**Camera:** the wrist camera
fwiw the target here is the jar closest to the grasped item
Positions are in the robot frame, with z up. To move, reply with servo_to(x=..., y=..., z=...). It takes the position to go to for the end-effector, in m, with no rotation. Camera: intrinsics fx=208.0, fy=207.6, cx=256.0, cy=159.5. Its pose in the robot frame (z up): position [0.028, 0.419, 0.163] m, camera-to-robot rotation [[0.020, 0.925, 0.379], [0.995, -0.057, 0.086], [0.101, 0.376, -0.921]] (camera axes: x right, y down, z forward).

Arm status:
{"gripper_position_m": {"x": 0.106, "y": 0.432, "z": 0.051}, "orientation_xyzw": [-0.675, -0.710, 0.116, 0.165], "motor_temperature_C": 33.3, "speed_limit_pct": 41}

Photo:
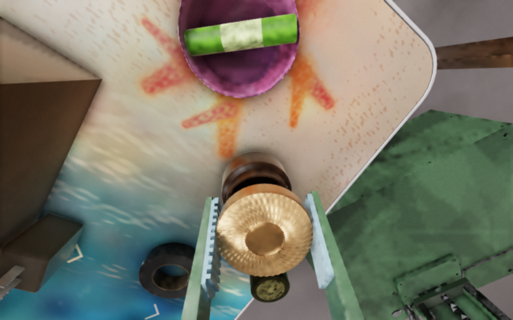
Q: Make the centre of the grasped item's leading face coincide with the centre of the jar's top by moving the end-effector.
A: servo_to(x=0.106, y=0.432, z=0.029)
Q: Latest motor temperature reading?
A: 33.3 C
